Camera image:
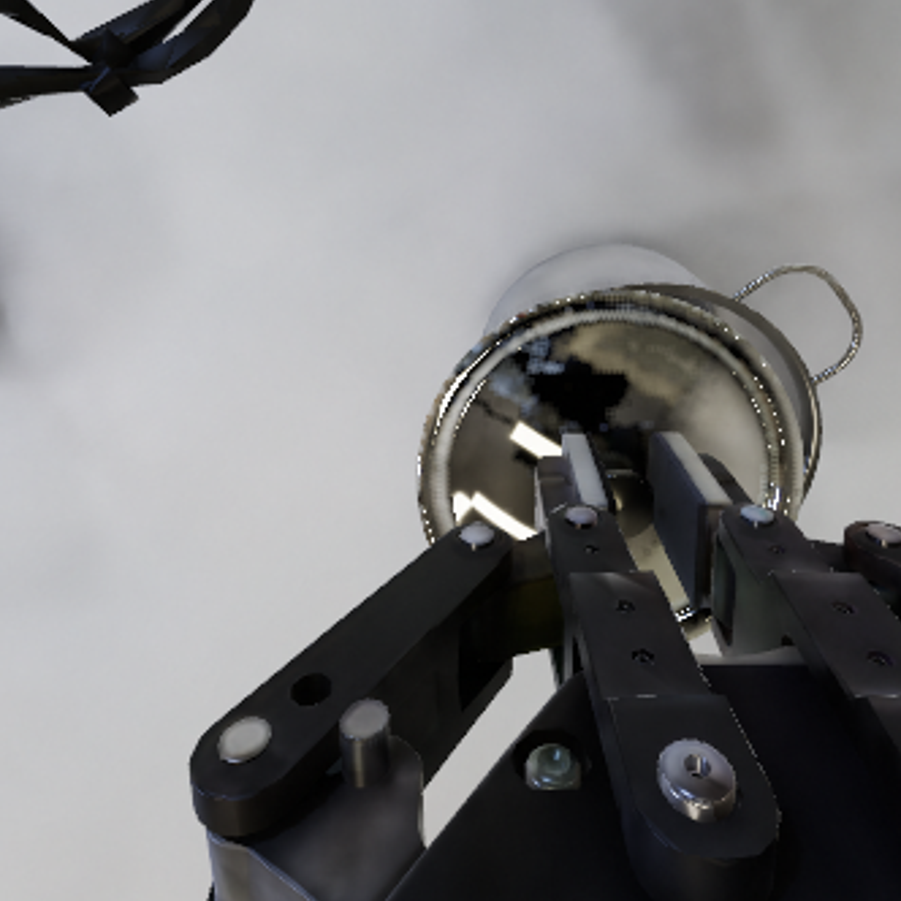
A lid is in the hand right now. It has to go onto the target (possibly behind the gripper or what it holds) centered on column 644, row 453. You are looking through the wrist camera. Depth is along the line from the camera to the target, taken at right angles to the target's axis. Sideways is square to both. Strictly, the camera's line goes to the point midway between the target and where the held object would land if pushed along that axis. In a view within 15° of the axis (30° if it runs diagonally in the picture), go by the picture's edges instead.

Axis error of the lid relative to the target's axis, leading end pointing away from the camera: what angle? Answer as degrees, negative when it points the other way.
8
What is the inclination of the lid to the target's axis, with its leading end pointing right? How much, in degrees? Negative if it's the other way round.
-4
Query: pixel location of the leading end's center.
[606, 478]
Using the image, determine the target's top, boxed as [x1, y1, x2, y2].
[470, 284, 822, 599]
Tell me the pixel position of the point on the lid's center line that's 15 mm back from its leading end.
[618, 502]
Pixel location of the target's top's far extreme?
[699, 589]
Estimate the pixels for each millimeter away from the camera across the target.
3.3
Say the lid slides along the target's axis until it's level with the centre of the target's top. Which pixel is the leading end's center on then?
[599, 459]
